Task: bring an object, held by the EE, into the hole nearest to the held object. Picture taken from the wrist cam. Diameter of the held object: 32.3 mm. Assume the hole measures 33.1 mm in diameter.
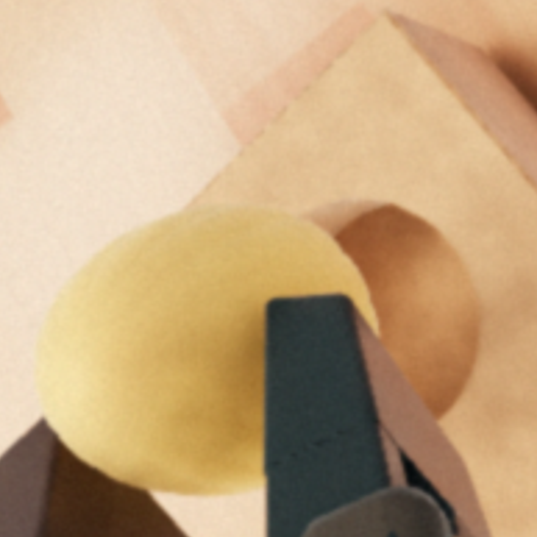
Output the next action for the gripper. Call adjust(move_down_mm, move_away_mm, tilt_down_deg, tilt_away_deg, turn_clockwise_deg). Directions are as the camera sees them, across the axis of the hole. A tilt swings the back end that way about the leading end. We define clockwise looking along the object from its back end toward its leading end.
adjust(0.1, -3.0, 0, 3, 0)
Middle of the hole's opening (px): (356, 325)
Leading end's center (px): (242, 345)
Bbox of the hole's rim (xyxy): [240, 199, 479, 450]
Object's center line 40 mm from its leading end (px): (96, 372)
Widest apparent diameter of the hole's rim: 253 px
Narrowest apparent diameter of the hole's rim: 238 px
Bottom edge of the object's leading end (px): (268, 485)
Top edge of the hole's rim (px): (334, 200)
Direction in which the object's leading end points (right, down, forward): [0.32, -0.09, 0.94]
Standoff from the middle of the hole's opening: 32 mm
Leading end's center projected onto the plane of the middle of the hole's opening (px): (335, 328)
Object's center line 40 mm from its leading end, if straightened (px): (75, 376)
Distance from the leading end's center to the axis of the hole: 3 mm
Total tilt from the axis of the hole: 3°
